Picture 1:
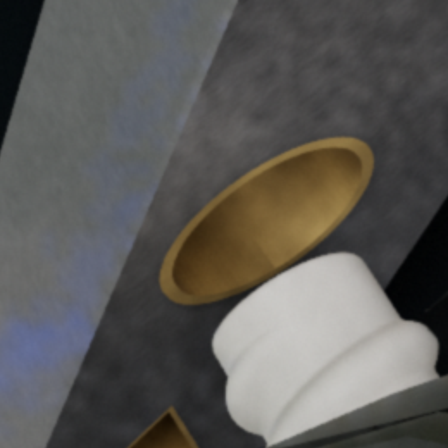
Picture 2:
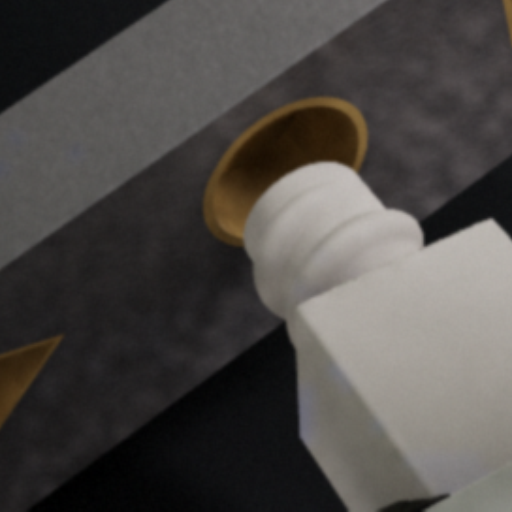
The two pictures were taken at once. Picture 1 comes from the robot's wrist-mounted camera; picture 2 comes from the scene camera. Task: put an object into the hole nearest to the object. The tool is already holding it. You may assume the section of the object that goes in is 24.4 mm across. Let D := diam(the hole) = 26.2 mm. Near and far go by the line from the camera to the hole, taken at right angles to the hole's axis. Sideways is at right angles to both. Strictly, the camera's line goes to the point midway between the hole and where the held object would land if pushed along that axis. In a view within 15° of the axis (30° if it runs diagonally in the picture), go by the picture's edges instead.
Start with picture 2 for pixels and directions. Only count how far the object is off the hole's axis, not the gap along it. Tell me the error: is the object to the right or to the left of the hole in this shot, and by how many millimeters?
To the left, 2 millimeters
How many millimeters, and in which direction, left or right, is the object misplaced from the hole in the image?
2 mm, left
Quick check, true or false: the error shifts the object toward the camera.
True
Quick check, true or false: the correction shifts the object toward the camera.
False
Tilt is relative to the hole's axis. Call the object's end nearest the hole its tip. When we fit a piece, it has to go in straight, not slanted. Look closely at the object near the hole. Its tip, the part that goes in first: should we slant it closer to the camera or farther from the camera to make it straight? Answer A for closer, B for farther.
A
